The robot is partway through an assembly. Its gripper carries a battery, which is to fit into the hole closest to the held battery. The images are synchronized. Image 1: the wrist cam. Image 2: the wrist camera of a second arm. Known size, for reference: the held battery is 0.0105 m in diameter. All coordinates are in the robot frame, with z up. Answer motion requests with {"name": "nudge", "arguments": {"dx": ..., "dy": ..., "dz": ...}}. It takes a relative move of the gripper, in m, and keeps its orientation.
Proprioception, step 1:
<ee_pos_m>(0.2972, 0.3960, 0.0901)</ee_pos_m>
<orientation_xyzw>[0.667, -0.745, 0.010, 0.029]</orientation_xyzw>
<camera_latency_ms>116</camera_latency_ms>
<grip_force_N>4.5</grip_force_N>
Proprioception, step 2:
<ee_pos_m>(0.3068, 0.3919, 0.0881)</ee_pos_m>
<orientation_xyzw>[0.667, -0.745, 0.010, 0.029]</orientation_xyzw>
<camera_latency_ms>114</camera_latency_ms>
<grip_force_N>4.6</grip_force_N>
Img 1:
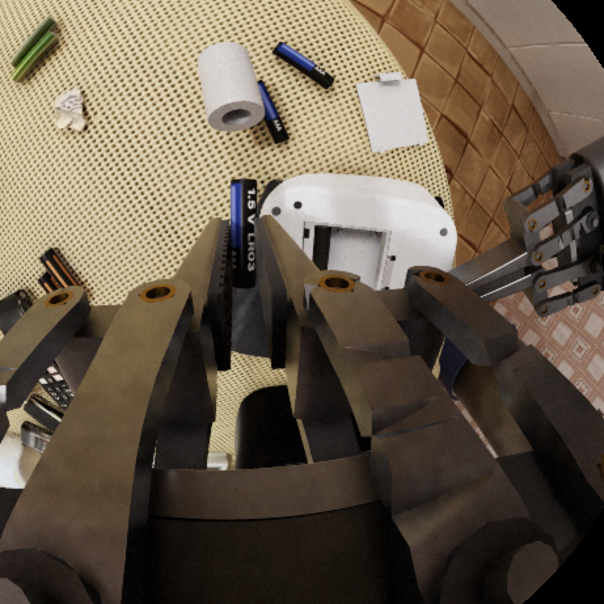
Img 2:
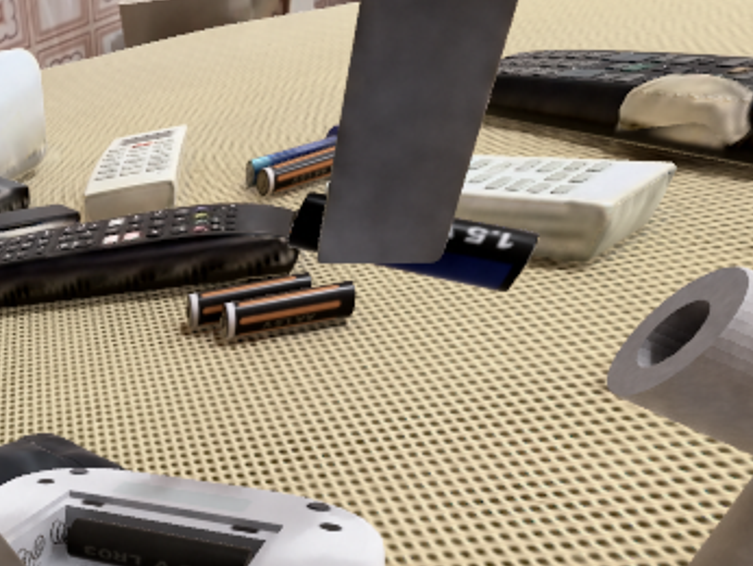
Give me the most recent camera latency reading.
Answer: 114 ms
